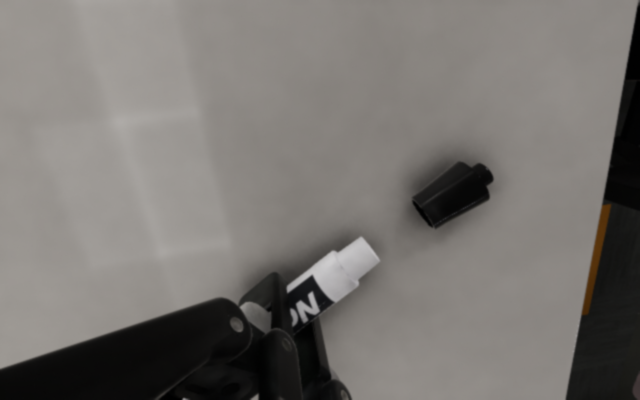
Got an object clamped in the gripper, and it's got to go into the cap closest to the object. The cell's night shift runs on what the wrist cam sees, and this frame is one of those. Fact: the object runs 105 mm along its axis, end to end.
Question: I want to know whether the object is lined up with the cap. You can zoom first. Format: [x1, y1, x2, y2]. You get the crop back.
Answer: [260, 150, 500, 390]
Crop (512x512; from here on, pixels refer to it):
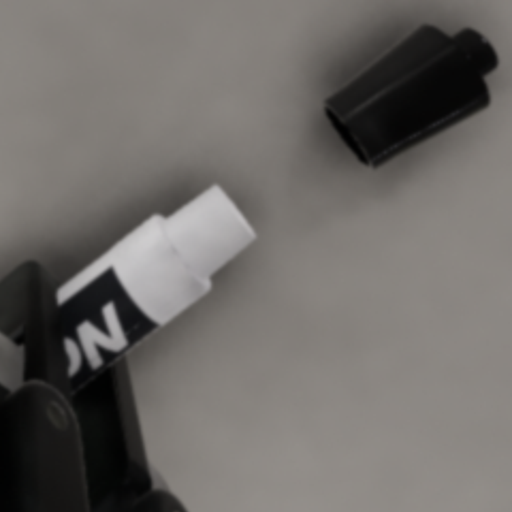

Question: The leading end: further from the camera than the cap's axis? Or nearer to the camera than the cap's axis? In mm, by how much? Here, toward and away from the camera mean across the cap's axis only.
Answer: Unclear from this view: somewhere between 13.0 mm nearer and 1.0 mm nearer. I'd look again from closer, or from another side.

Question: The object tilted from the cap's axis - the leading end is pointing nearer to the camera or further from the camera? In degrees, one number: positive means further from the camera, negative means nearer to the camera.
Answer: -1

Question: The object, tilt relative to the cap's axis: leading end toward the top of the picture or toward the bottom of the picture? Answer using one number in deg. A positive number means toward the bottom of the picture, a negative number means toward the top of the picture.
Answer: -4

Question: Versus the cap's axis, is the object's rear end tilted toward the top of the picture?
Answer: no
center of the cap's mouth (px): (346, 136)
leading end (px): (235, 210)
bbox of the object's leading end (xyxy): [215, 184, 256, 237]
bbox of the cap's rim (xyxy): [324, 106, 369, 165]
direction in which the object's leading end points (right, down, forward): [0.78, -0.62, -0.11]
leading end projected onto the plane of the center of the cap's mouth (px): (349, 135)
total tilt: 4 degrees
